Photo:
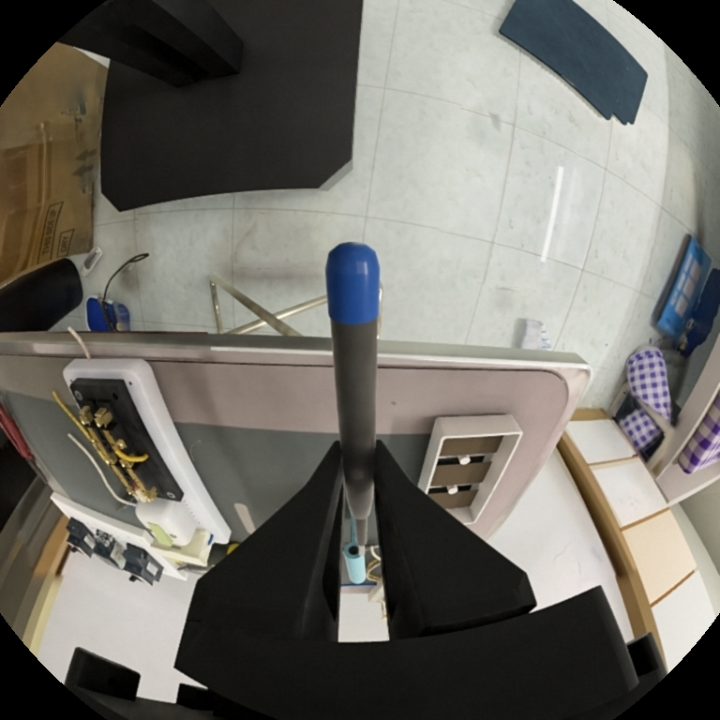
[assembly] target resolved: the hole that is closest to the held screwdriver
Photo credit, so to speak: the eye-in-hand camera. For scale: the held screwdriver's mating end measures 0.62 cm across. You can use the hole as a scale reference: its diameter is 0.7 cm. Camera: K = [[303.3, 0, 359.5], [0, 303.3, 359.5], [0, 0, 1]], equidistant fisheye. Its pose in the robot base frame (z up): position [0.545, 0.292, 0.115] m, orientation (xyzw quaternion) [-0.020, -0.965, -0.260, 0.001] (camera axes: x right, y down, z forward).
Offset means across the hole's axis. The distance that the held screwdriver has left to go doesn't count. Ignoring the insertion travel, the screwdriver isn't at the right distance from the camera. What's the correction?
Move it farther from the camera.
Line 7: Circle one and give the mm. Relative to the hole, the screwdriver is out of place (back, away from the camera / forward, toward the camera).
Forward, toward the camera, 6 mm
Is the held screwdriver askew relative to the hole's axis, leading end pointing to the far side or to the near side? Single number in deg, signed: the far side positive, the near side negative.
6
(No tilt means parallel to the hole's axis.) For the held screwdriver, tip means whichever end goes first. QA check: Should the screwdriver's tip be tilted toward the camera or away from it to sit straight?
The tip should be tilted 6° toward the camera.
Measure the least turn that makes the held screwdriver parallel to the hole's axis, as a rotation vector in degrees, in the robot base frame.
[6, 0, 1]
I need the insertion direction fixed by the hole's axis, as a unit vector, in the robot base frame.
[0.00, 1.00, 0.00]
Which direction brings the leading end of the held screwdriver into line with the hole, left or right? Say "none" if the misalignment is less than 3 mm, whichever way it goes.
left
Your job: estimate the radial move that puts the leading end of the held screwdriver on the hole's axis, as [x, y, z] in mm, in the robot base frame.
[5.6, 0.0, -5.3]
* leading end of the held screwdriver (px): [361, 555]
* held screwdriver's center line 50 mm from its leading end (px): [360, 528]
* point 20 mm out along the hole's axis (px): [351, 538]
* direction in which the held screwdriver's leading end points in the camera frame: [0.02, 0.81, 0.59]
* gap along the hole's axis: 3 mm
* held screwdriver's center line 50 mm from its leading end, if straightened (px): [358, 520]
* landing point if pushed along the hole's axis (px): [362, 556]
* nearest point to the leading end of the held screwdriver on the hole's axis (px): [353, 548]
